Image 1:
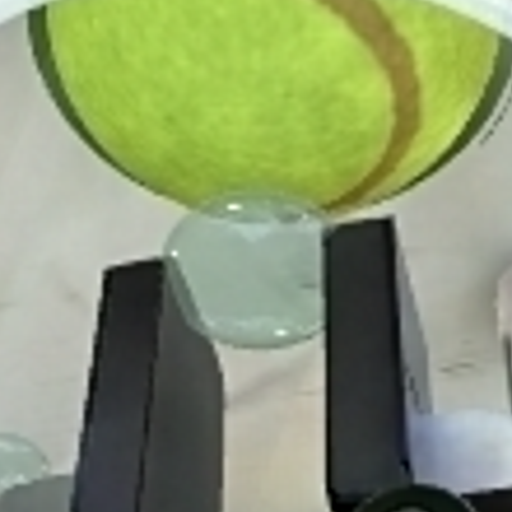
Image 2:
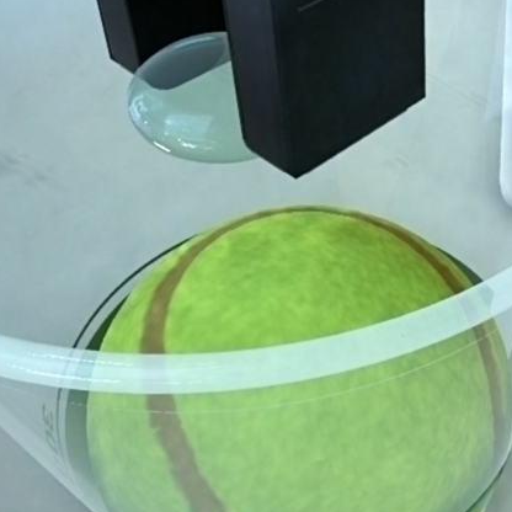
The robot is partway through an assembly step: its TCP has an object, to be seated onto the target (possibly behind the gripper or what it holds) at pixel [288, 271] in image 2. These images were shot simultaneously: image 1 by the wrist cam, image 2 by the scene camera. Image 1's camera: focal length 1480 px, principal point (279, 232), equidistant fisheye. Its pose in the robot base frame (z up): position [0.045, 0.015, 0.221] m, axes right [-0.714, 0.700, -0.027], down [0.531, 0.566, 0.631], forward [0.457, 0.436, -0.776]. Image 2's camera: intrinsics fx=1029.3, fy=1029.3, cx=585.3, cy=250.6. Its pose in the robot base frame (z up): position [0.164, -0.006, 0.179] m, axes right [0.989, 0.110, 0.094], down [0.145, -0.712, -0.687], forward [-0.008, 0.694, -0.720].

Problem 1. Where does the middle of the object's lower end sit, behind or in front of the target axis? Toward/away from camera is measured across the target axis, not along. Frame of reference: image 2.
in front
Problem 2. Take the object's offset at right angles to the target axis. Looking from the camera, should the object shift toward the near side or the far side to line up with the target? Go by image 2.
Far side
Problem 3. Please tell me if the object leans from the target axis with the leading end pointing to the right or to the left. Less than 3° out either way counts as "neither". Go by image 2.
neither
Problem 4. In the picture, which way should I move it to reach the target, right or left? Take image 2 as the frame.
right
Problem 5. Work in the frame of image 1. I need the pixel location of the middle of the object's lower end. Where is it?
(258, 253)
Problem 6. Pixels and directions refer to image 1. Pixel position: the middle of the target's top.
(267, 128)
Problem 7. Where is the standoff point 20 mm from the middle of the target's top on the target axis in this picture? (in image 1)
(261, 229)
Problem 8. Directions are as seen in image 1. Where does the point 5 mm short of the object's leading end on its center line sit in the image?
(257, 285)
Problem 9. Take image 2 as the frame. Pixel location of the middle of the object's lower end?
(228, 117)
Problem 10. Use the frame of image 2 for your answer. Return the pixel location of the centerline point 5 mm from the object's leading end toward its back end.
(222, 81)
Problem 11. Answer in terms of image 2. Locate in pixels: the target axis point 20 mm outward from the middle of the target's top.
(269, 162)
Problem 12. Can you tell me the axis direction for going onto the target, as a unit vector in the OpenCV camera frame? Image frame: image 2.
[-0.09, 0.69, 0.72]
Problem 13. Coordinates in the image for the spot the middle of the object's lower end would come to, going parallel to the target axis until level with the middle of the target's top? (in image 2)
(261, 282)
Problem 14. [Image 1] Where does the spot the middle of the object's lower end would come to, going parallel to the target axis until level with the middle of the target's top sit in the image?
(267, 102)
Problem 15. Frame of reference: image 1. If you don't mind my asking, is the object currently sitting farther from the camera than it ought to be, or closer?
closer
